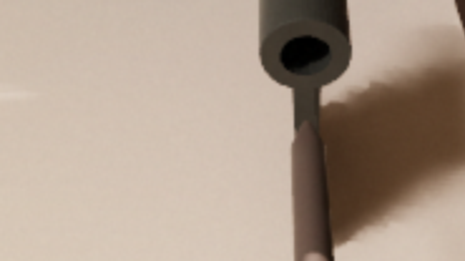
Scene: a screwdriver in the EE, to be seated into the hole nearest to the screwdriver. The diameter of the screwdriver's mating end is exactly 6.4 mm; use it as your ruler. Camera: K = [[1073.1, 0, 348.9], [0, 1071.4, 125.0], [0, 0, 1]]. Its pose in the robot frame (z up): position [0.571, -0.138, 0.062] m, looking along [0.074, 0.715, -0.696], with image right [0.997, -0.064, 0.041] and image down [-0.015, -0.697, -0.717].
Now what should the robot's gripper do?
Tilt the screwdriver's rear end 8° away from the viewer, pivoting on its leading end. Move the screwdriver 4.1 mm toward the viewer. Then push it straight in.
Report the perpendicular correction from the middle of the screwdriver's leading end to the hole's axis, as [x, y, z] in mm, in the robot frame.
[0.3, 0.0, 4.1]
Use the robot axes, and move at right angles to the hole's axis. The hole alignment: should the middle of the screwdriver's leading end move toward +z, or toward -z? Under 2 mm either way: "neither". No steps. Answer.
+z
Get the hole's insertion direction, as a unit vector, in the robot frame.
[0.00, 1.00, 0.00]
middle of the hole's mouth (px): (305, 55)
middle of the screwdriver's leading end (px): (306, 123)
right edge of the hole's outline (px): (332, 54)
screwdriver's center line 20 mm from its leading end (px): (310, 190)
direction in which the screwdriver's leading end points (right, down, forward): [-0.06, -0.59, 0.81]
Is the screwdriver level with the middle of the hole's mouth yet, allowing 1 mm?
no
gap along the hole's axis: 14.9 mm
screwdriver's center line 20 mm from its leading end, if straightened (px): (310, 202)
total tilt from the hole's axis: 8°
